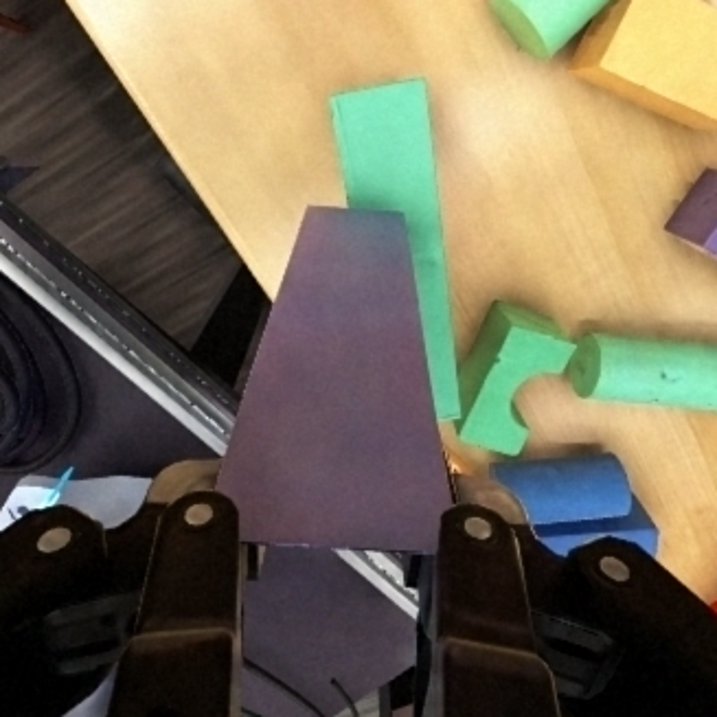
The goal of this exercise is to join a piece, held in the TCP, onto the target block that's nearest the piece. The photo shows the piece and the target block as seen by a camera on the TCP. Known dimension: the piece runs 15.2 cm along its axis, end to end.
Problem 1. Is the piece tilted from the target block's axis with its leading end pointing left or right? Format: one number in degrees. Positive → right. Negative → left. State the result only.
2
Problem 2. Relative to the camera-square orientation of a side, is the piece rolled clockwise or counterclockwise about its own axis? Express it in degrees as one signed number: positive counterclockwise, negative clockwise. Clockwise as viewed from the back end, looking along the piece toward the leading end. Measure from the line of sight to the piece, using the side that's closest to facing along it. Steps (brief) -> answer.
Across its leading end, its midline runs from (302, 290) to (392, 297)
Square to the camera, that would run from (302, 294) to (392, 294)
So it's rolled about 5° clockwise
Answer: -5
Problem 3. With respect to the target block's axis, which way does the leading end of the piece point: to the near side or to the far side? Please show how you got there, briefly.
If it were straight, the piece would be seen about 19° from end-on
It's seen about 27° from end-on
Its back end leans 27 - 19 = 8° to the far side, so its leading end points to the near side
Answer: near side
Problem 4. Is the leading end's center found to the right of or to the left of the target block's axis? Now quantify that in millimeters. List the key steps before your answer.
Leading end at (347, 294), target block at (403, 276)
Gap along the axis ≈ 7.5 mm
Pushed straight on, it lands at (347, 288)
Its miss has a component of 56.9 px left
Scale that way ≈ 2.35 px/mm
Offset = 56.9 / 2.35 = 24.2 mm
Answer: left, 24.2 mm
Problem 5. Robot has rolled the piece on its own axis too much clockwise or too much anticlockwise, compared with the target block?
clockwise
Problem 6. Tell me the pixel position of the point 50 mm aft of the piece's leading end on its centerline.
(347, 362)
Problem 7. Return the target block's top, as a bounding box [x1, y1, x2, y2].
[327, 75, 463, 431]
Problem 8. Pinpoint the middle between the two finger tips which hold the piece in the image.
(338, 414)
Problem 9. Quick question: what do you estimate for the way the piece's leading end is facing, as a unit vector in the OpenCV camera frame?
[0.00, -0.51, 0.86]
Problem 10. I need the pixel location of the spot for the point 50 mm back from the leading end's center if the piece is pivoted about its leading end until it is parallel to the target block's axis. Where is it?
(348, 344)
